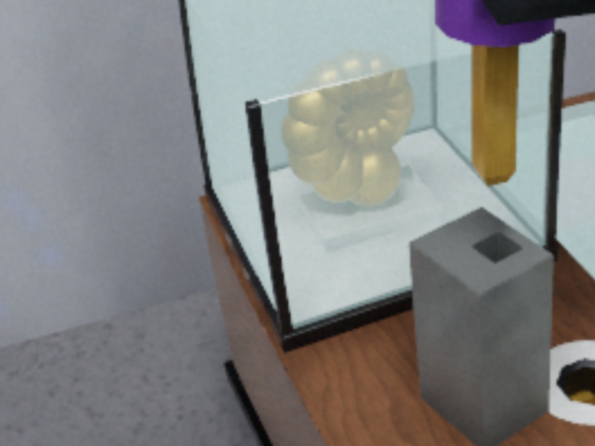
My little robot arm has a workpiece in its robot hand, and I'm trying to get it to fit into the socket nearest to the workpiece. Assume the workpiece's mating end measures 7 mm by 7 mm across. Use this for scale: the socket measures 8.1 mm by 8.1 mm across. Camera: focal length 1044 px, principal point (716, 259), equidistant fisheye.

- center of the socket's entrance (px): (497, 247)
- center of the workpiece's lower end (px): (493, 179)
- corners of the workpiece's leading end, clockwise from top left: (475, 175), (500, 169), (512, 183), (486, 189)
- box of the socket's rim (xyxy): [470, 231, 523, 263]
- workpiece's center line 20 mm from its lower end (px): (494, 92)
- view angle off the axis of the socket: 53.3 deg
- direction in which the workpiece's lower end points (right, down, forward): [-0.12, 0.79, 0.59]
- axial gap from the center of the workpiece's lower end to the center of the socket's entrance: 17 mm
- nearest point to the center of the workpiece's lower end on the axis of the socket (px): (497, 179)
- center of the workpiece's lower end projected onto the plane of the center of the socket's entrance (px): (493, 246)

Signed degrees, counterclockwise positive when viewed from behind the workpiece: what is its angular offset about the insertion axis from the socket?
-16.7

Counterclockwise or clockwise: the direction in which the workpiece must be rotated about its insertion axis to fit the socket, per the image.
counterclockwise
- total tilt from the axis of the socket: 0.1 deg
